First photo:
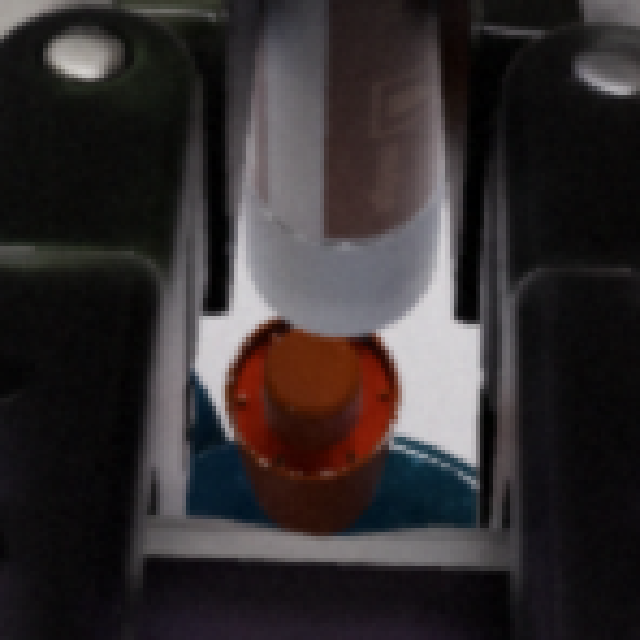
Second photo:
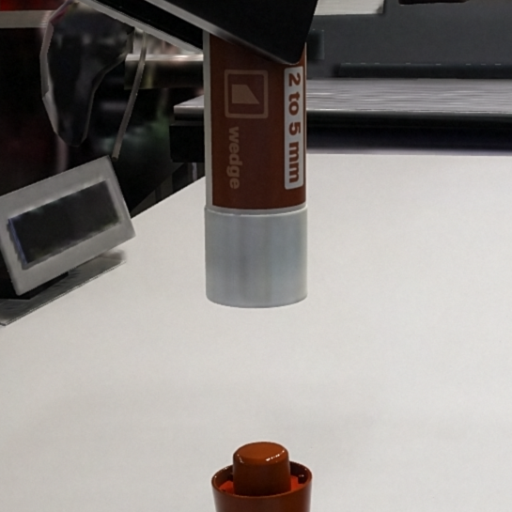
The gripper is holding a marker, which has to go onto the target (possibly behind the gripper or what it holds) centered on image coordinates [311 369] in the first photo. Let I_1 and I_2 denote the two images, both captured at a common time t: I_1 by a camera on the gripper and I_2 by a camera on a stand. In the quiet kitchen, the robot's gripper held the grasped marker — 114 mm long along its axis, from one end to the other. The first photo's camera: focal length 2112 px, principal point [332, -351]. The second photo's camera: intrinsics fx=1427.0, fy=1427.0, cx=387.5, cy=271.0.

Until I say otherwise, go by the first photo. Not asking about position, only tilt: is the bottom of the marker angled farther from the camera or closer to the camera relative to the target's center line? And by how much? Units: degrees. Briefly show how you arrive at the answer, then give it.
If it were straight, the marker would be seen about 27° from end-on
It's seen about 29° from end-on
Its upper end leans 29 - 27 = 2° farther from the camera, so its bottom points closer to the camera
So: closer, 2°
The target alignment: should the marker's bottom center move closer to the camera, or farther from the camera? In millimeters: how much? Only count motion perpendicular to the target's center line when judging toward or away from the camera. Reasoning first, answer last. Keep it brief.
The first photo: bottom at [341, 248], target at [311, 369]
The second photo: bottom at [256, 295], target at [260, 449]
Let g be the gap along the axis, d the offset away from the first photo's camera, and s the offset to the right in the first photo
s ≈ 3.1 mm
In the first photo it looks 10.6 mm out along the axis: 0.41 g + 0.91 d - 0.01 s = 10.6
In the second photo it looks 27.3 mm out along the axis: 0.93 g + 0.25 d - 0.26 s = 27.3
Solving: g = 30.8 mm, d = -2.2 mm
So: farther, 2.2 mm
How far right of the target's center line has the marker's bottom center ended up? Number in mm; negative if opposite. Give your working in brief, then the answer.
Bottom at [341, 248], target at [311, 369]
Gap along the axis ≈ 30.7 mm
Pushed straight on, it lands at [341, 388]
Its miss has a component of 29.4 px right
Scale that way ≈ 9.58 px/mm
Offset = 29.4 / 9.58 = 3.1 mm
So: 3.1
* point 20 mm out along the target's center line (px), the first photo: [309, 280]
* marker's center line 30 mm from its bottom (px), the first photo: [347, 67]
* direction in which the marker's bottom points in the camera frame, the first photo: [-0.01, 0.70, 0.71]
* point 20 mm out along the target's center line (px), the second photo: [255, 347]
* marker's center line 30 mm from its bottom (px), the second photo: [255, 128]
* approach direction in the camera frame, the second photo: [0.02, 0.97, 0.25]
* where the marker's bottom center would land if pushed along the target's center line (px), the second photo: [264, 456]
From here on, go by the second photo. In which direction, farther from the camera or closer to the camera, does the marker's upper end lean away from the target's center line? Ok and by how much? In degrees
0°
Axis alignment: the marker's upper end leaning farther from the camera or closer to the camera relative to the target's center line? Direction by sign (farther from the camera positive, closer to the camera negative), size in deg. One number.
0
